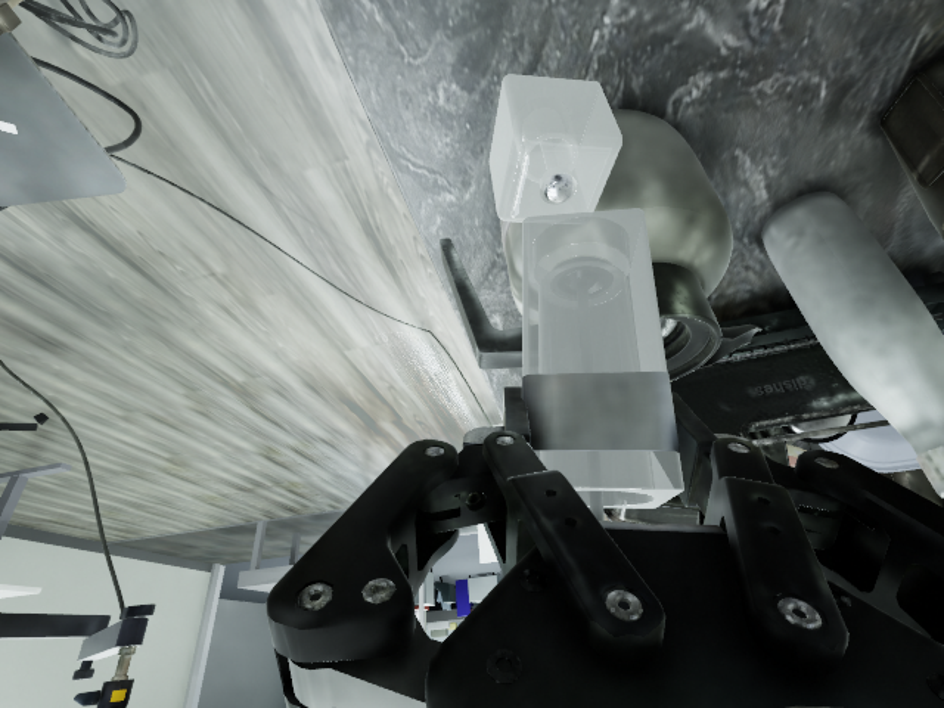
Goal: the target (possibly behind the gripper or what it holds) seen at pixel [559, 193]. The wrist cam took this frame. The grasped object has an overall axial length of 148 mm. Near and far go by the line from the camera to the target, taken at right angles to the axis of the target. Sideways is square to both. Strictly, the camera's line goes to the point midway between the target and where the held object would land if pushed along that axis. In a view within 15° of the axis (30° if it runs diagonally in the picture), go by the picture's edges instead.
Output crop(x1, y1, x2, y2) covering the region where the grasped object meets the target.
crop(450, 140, 670, 360)
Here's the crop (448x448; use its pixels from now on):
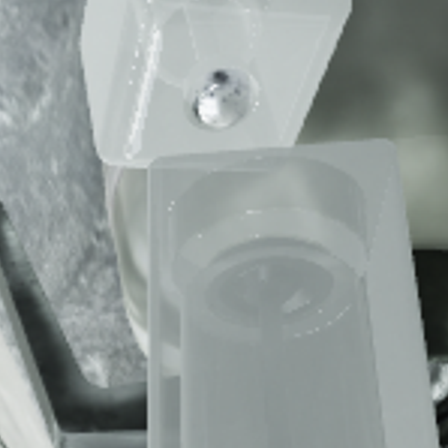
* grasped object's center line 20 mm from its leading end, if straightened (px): [284, 292]
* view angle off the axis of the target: 40.6°

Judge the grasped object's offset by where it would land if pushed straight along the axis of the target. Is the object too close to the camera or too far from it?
Too far

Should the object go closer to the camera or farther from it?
Closer

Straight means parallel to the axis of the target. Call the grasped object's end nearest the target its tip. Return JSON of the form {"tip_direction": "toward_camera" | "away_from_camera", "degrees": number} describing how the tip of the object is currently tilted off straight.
{"tip_direction": "toward_camera", "degrees": 5.2}

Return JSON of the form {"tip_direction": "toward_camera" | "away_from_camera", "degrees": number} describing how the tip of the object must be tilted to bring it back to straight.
{"tip_direction": "away_from_camera", "degrees": 5.2}
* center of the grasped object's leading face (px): [264, 221]
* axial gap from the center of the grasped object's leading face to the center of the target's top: 22 mm

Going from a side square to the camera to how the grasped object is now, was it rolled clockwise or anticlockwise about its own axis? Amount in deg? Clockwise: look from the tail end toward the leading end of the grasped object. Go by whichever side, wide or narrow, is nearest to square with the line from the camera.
4.8° clockwise
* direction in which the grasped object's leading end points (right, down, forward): [0.04, -0.91, 0.42]
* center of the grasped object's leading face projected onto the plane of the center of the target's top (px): [244, 150]

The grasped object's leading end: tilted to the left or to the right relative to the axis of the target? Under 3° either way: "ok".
right

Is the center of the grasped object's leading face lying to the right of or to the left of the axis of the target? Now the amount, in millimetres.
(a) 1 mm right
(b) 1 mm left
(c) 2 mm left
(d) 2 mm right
d

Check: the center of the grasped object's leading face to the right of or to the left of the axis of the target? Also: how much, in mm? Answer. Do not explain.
2 mm right
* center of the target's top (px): [223, 109]
